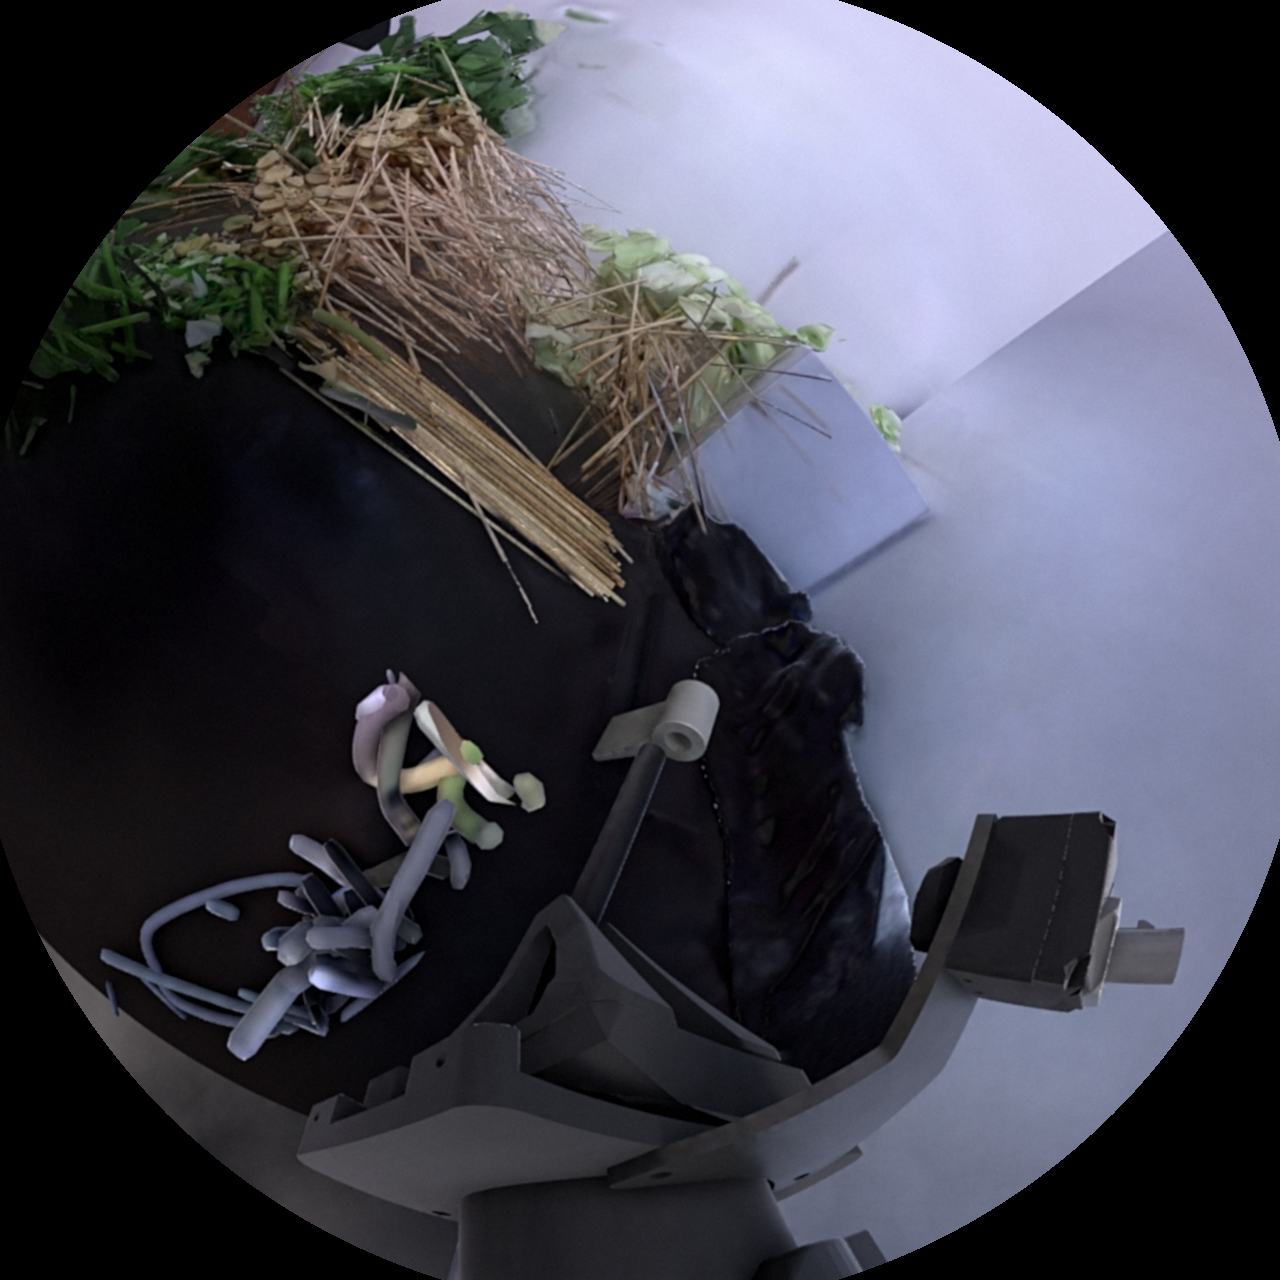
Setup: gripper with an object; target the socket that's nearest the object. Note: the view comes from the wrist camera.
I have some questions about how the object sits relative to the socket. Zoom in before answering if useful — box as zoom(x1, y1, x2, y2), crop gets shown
zoom(560, 660, 740, 840)
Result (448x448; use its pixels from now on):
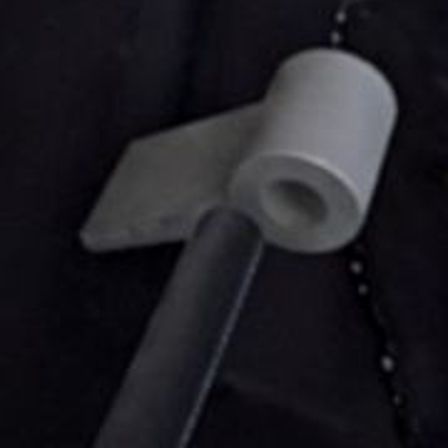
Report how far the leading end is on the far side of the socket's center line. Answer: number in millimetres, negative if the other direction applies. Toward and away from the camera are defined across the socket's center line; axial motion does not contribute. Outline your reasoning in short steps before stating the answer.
Leading end at [231, 230], socket at [294, 204]
Gap along the axis ≈ 11.5 mm
Pushed straight in, it lands at [249, 187]
Its miss has a component of 0.1 px closer to the camera
Scale that way ≈ 3.59 px/mm
Offset = 0.1 / 3.59 = 0.0 mm
Final answer: 0.0
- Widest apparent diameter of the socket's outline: 70 px
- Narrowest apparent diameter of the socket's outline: 47 px
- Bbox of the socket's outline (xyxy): [260, 179, 328, 229]
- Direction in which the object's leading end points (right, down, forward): [0.31, -0.54, 0.78]
